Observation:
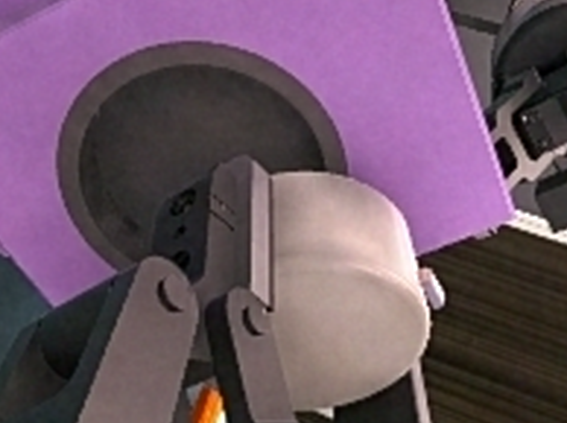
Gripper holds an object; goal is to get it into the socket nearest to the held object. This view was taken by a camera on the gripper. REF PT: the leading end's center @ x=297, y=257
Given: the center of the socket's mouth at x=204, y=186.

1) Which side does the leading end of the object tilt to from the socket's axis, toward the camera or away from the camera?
toward
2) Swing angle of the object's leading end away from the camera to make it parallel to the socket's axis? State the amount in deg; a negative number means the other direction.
13
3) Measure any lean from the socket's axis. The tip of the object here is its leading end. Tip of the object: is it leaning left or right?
Left.
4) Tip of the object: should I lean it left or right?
Right.
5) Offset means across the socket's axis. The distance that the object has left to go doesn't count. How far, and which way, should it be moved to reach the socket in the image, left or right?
24 mm left
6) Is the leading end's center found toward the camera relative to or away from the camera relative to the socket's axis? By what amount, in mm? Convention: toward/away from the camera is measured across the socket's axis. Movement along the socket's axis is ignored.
12 mm away
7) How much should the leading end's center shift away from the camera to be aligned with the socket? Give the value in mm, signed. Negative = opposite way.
-12
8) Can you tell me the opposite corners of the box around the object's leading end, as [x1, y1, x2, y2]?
[183, 171, 409, 326]
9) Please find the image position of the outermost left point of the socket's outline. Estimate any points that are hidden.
x=78, y=172
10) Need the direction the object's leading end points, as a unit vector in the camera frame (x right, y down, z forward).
[-0.08, -0.73, 0.68]
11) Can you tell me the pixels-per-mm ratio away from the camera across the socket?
3.7
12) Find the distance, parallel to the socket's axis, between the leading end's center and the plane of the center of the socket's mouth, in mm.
8 mm
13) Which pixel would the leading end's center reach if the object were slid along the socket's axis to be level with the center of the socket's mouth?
x=297, y=240
